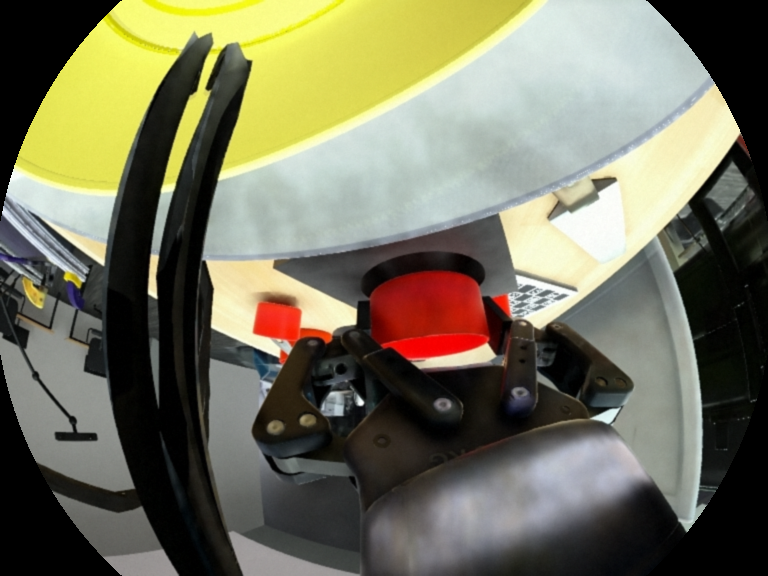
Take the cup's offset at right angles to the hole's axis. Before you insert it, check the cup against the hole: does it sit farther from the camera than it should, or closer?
Farther
